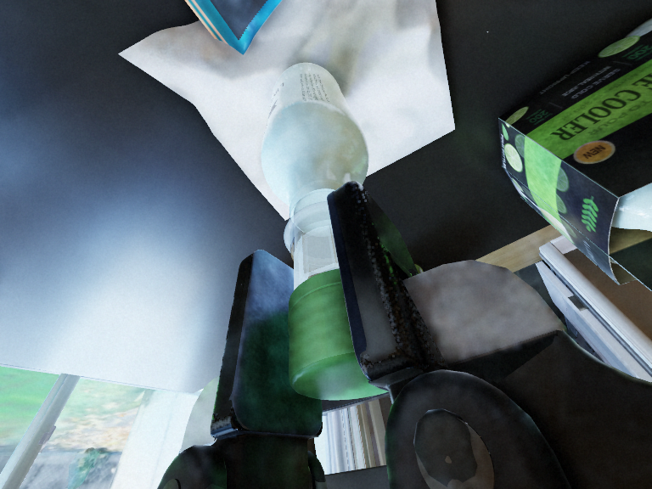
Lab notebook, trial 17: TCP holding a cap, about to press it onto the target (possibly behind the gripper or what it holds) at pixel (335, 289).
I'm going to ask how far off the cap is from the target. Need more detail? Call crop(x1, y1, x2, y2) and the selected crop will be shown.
crop(210, 180, 450, 420)
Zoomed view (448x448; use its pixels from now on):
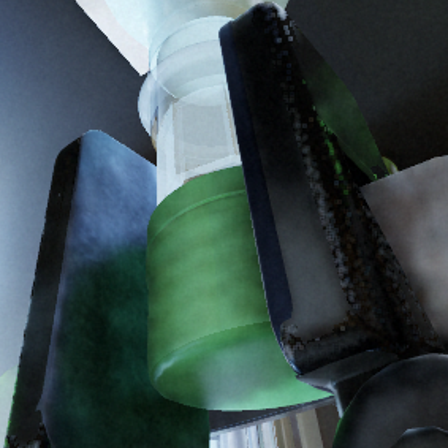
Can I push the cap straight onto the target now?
No. Move the cap 2 mm left and 2 mm away from the camera. Then guide it straight on.
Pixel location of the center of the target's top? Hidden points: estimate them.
(233, 203)
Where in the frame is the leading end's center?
(250, 228)
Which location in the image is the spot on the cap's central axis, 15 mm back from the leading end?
(270, 352)
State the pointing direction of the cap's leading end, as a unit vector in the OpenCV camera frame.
[-0.09, -0.70, 0.71]
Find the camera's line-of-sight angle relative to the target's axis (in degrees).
56 degrees
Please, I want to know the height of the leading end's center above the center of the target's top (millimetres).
5 mm
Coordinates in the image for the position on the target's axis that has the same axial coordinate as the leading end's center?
(238, 237)
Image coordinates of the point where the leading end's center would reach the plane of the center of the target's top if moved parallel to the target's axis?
(244, 194)
